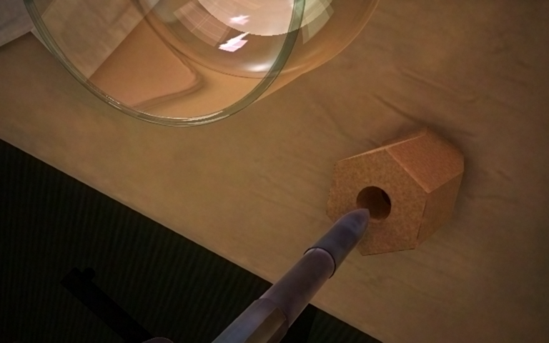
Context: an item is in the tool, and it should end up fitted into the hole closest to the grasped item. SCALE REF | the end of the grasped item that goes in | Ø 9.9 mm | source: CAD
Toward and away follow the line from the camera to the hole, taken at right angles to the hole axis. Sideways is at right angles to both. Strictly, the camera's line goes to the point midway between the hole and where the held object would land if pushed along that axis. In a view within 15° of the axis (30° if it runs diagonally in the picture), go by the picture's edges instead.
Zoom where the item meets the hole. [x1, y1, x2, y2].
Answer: [290, 160, 410, 280]
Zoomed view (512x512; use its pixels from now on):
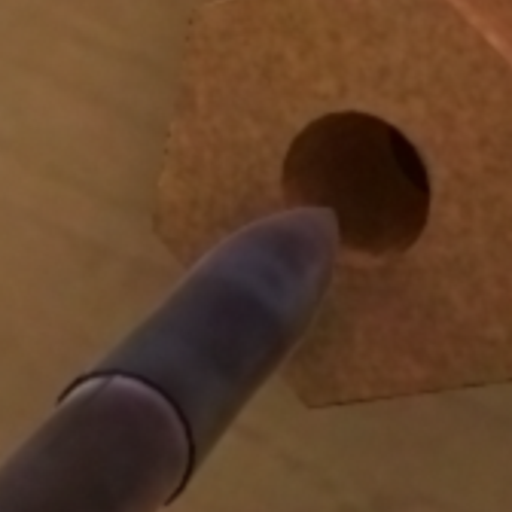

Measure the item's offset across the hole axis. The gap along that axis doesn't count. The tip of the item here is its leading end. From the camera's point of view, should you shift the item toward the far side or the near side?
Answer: The near side

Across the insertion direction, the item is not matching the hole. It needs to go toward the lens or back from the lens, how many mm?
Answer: Toward the lens, 2 mm.

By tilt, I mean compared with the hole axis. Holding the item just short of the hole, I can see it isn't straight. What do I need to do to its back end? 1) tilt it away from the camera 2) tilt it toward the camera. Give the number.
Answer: 1

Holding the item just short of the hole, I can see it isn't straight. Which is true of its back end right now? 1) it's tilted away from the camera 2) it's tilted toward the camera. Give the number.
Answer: 2
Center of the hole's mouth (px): (354, 189)
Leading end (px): (328, 215)
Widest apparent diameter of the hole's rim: 161 px
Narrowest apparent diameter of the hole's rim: 142 px
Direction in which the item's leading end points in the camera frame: [0.42, -0.22, 0.88]
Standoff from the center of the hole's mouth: 2 mm
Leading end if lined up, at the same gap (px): (342, 195)
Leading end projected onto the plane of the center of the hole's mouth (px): (340, 208)
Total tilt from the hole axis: 10.2 degrees
